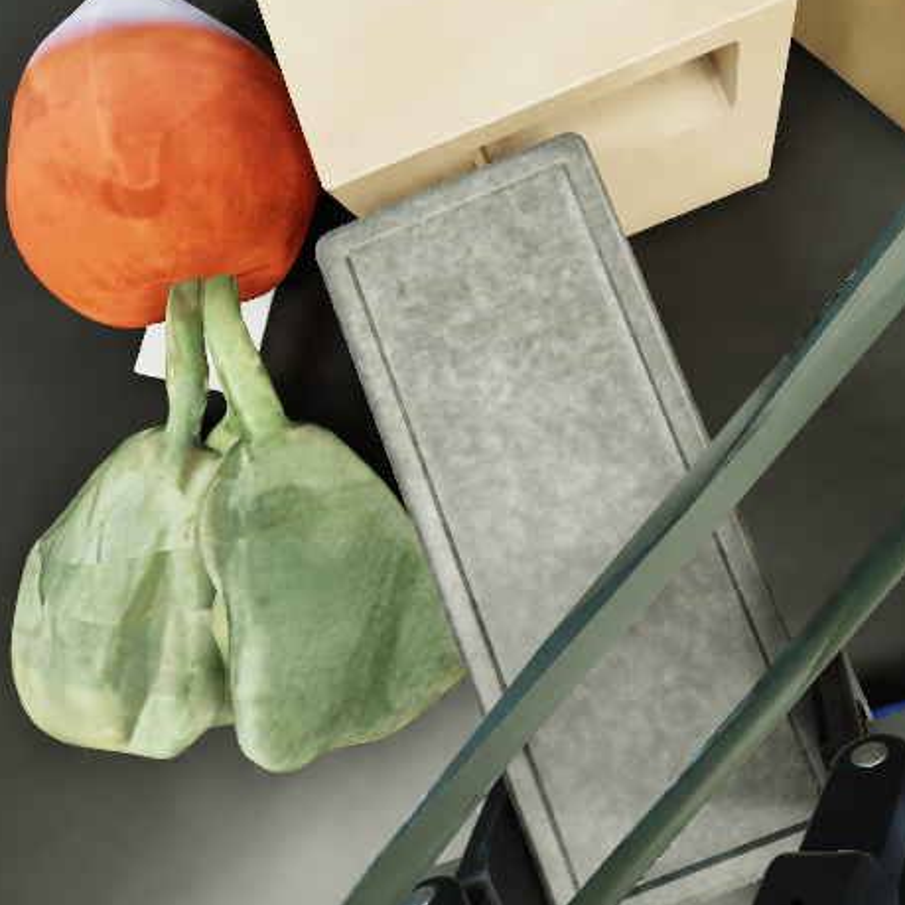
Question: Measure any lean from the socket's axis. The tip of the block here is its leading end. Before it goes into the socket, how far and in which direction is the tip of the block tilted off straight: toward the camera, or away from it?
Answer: 2° toward the camera
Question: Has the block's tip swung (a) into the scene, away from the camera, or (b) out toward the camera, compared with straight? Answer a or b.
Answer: b
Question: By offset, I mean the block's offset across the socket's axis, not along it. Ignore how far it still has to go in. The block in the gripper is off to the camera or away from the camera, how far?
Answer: To the camera, 9.1 mm.
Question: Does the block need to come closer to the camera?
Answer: No.
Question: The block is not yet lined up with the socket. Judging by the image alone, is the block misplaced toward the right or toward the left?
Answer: Toward the left
